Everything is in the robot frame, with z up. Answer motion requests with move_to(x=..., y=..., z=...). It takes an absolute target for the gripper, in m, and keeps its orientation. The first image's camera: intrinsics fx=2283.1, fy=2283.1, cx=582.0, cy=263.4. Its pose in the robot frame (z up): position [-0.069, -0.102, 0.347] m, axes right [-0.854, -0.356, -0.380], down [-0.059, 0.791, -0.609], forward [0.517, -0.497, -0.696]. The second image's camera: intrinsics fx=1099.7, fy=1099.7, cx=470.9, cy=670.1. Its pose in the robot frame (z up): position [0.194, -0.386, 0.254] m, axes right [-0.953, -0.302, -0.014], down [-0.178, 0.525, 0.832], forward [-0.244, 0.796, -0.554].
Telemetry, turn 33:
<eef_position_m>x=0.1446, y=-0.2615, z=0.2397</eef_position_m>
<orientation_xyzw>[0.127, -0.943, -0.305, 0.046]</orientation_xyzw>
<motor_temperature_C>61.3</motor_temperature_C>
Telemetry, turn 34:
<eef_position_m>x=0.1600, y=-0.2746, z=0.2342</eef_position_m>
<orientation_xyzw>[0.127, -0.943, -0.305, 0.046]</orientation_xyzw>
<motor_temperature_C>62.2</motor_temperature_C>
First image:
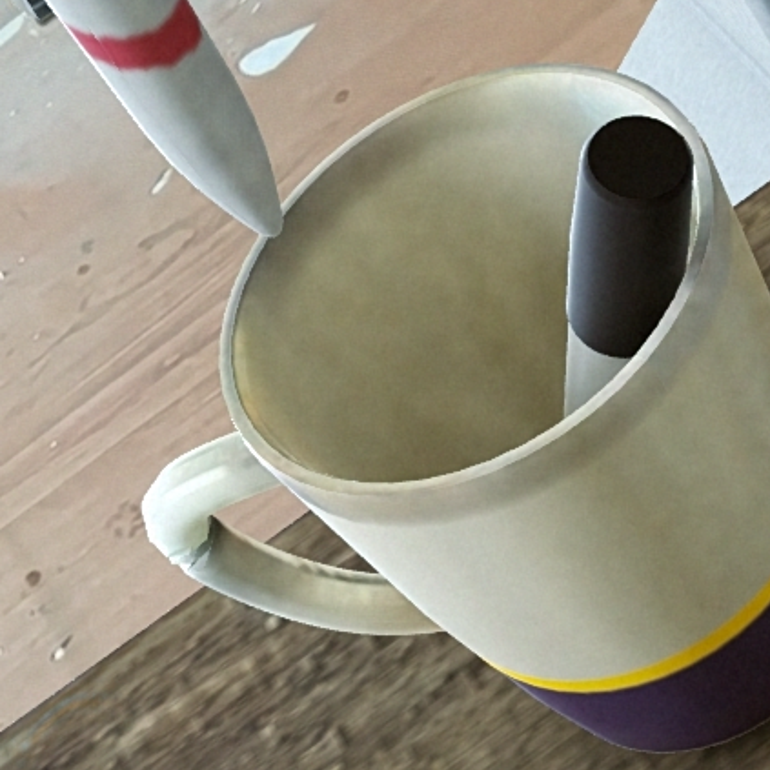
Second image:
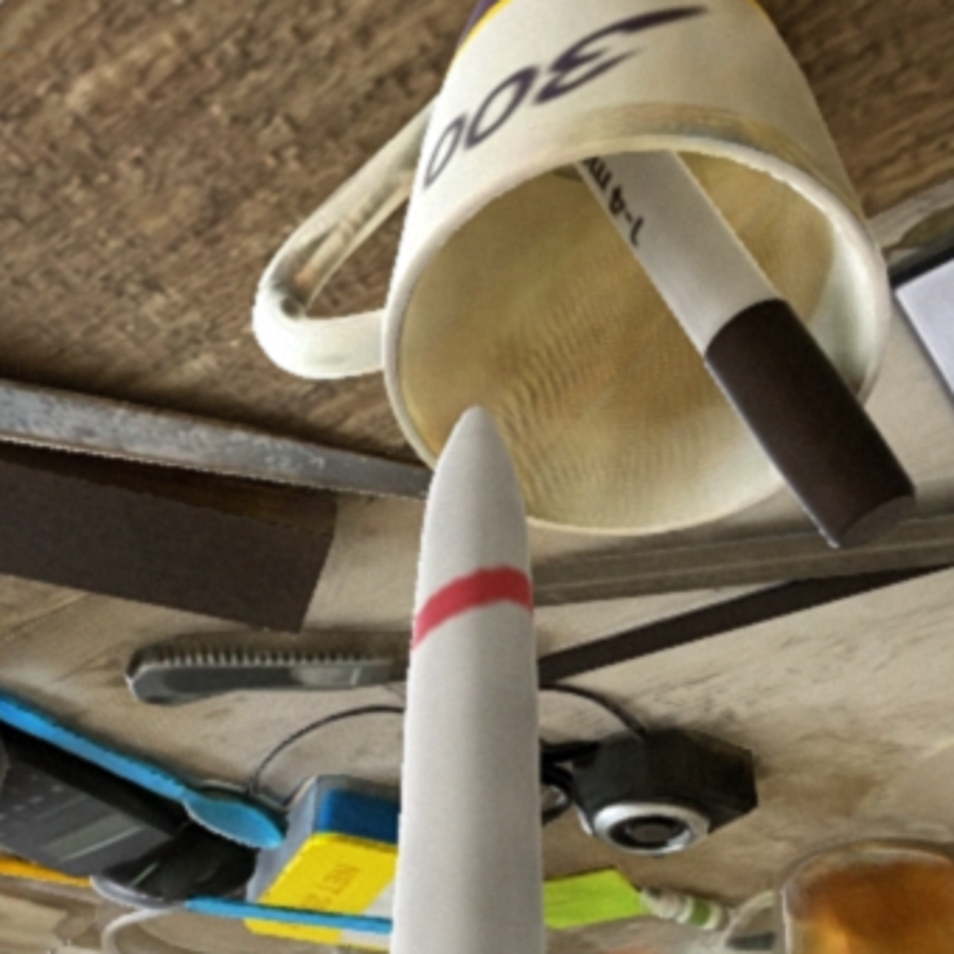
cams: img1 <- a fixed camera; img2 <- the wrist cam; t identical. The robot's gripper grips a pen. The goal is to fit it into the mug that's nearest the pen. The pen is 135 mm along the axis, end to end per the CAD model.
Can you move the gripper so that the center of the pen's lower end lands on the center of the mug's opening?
move_to(x=0.1346, y=-0.2798, z=0.2213)
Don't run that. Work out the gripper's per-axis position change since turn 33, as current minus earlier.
x=0.0154, y=-0.0131, z=-0.0055
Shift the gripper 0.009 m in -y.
move_to(x=0.1600, y=-0.2836, z=0.2342)
